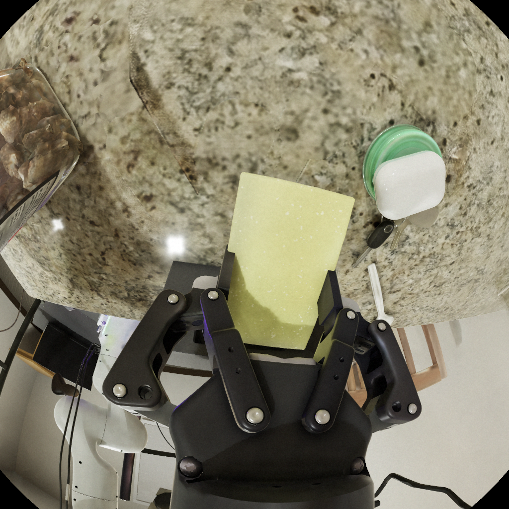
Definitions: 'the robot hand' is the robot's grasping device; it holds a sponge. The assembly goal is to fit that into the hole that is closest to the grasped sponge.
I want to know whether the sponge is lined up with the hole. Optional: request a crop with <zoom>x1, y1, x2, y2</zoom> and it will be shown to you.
<zoom>120, 120, 420, 420</zoom>
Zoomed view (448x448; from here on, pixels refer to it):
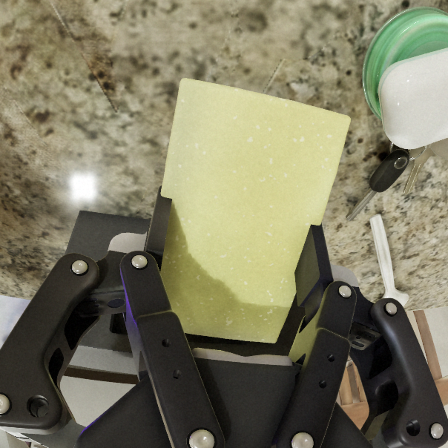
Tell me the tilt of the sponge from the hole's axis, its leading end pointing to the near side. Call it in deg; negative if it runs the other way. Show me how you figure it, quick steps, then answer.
Leading end at (210, 325)
50 mm back along its center line: (232, 239)
If it were straight, that would be at (234, 268)
The difference has a component of 32.5 px to the far side
At about 1.76 px/mm, that's 32.5 / 1.76 = 18.5 mm
Its back end leans asin(18.5 / 50) = 22° that way, so its leading end points to the near side
So: +22
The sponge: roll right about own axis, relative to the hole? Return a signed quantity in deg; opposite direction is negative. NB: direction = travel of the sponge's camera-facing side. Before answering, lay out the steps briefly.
Across its leading end, its midline runs from (144, 314) to (272, 332)
Matched to the hole, that would run from (143, 317) to (271, 329)
So it's rolled about 4° left
So: -4
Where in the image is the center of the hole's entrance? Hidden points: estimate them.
(181, 319)
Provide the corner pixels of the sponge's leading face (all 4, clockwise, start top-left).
(146, 302), (269, 320), (276, 345), (141, 327)
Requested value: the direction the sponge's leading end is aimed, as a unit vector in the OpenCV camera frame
[-0.19, 0.93, 0.33]
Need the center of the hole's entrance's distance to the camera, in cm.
18.3 cm
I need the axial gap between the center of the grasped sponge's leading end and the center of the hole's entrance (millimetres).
4.1
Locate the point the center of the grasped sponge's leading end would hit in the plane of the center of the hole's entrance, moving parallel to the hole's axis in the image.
(208, 328)
